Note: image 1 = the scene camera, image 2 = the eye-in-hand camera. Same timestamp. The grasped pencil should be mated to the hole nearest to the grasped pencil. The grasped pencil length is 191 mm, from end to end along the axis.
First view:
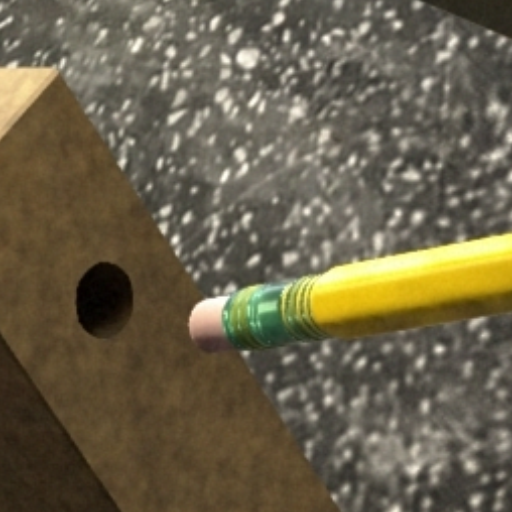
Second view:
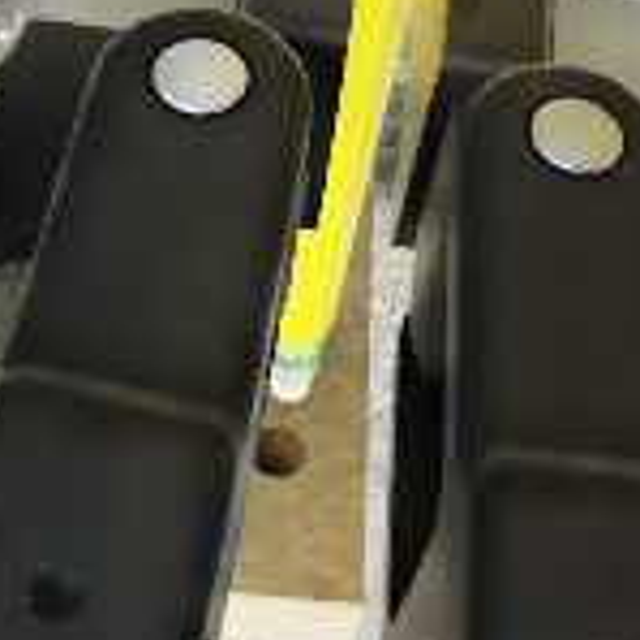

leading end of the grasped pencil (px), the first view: (207, 327)
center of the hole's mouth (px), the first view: (104, 300)
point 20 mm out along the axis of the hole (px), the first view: (221, 308)
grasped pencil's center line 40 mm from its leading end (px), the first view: (429, 287)
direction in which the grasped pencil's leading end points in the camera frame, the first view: [-0.53, 0.07, 0.85]
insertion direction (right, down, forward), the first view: [-0.63, -0.08, 0.78]
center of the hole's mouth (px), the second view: (277, 452)
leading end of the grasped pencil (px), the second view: (289, 383)
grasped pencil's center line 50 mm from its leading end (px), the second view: (319, 235)
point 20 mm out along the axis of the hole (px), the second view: (290, 385)
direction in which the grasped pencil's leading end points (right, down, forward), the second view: [-0.09, 0.43, 0.90]
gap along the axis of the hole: 15.7 mm
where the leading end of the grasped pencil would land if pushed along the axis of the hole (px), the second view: (279, 435)
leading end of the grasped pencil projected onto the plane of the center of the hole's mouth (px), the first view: (116, 320)
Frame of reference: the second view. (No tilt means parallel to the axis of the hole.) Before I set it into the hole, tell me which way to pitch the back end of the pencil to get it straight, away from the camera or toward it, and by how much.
Away from the camera by 11°
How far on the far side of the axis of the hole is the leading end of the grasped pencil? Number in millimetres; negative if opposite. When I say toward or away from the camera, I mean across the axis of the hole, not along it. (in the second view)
+3.1
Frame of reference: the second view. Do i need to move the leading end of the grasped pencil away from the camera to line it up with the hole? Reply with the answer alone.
no
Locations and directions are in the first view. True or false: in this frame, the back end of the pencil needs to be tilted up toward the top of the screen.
False
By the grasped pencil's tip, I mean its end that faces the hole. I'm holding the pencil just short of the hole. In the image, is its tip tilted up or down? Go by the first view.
Down
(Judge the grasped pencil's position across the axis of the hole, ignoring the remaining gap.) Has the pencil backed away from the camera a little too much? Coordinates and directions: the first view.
Yes
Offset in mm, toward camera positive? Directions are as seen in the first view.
-2.2 mm
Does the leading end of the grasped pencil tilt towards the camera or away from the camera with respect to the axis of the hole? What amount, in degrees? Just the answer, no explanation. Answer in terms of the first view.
away, 7 degrees
